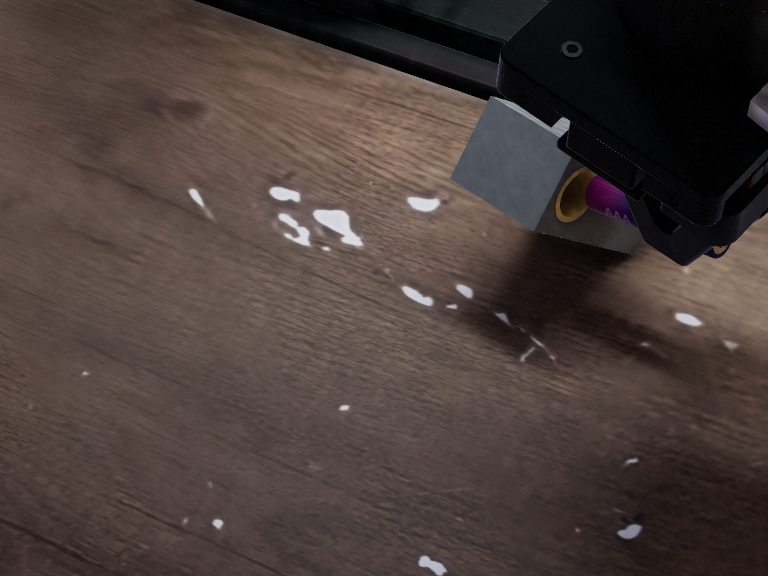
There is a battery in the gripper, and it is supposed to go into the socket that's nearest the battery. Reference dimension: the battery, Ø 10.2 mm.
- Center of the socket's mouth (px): [577, 194]
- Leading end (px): [594, 190]
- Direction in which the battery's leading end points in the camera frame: [-0.73, -0.32, 0.60]
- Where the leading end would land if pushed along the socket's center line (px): [592, 189]
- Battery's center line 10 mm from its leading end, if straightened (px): [621, 207]
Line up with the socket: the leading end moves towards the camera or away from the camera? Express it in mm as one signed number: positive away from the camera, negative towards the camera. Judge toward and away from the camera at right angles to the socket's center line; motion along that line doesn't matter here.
-5.0
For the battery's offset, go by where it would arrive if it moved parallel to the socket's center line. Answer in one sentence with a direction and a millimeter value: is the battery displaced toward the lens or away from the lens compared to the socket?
It is displaced 5.0 mm away from the lens.
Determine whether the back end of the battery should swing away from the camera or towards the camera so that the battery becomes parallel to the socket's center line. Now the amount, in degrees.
3 degrees away
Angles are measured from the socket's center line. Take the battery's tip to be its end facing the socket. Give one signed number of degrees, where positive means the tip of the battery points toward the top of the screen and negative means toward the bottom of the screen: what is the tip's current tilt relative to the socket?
-8
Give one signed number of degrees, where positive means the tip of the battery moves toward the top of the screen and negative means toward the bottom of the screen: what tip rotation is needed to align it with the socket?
8
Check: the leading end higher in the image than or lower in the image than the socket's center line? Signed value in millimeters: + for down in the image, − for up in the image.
-3.4
